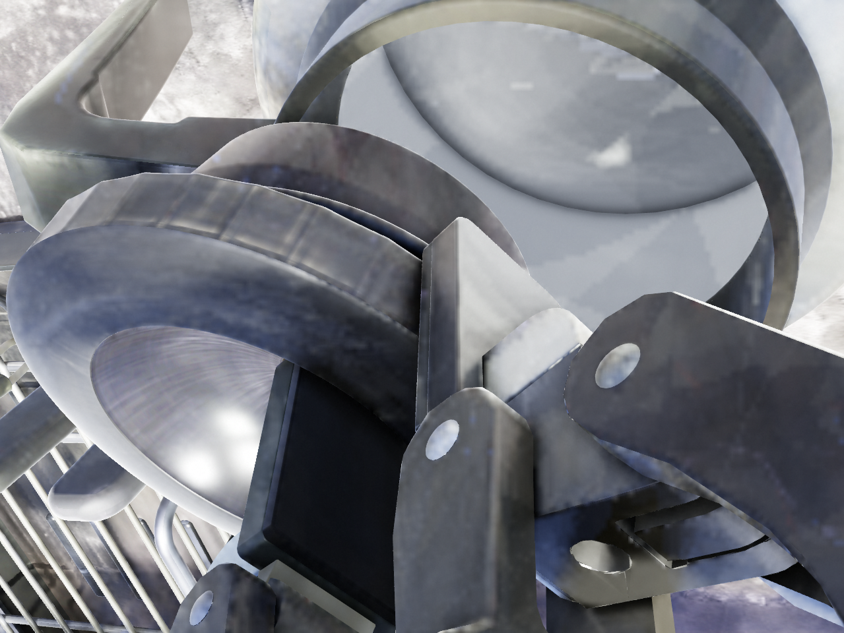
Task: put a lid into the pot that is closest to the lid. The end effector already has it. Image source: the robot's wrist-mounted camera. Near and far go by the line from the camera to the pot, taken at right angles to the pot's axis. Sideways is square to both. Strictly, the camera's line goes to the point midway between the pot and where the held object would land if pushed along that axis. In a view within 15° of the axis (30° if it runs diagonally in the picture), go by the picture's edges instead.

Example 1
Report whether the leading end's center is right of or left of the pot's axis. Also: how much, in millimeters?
24 mm left
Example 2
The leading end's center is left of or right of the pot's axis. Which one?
left
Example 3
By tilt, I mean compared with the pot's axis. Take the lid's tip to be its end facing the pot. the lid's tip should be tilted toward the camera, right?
no
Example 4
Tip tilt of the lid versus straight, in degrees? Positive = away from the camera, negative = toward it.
-13°
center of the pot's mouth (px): (509, 264)
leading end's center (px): (363, 263)
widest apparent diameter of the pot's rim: 507 px
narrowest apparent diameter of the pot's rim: 411 px
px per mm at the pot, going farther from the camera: 4.4
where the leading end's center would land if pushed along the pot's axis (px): (380, 233)
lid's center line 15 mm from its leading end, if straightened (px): (335, 312)
